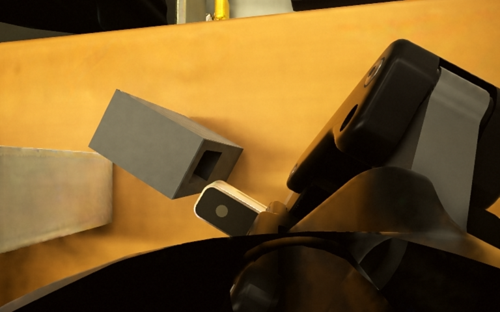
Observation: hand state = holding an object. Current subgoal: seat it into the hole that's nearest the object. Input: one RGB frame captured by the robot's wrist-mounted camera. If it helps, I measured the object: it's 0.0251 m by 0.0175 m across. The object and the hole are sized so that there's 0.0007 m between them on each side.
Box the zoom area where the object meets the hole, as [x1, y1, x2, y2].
[120, 130, 270, 280]
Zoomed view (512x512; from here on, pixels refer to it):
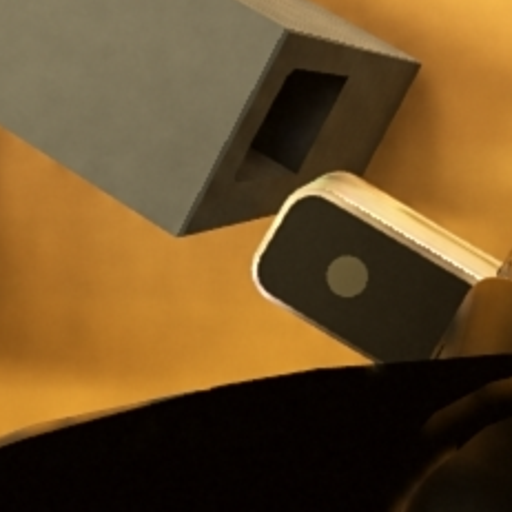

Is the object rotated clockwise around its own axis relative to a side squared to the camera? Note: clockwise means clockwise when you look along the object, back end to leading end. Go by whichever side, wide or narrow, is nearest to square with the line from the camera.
no

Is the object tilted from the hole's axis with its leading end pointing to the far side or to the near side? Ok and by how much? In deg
near side, 10.0°

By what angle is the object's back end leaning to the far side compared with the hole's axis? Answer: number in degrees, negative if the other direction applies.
10.0

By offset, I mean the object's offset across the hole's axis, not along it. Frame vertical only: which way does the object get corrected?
Toward the top
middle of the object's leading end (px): (286, 216)
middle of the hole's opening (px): (294, 125)
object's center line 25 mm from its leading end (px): (431, 303)
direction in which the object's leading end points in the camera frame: [-0.86, -0.51, 0.04]
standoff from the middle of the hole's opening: 7 mm
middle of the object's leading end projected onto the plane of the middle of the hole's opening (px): (245, 191)
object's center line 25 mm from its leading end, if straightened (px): (430, 304)
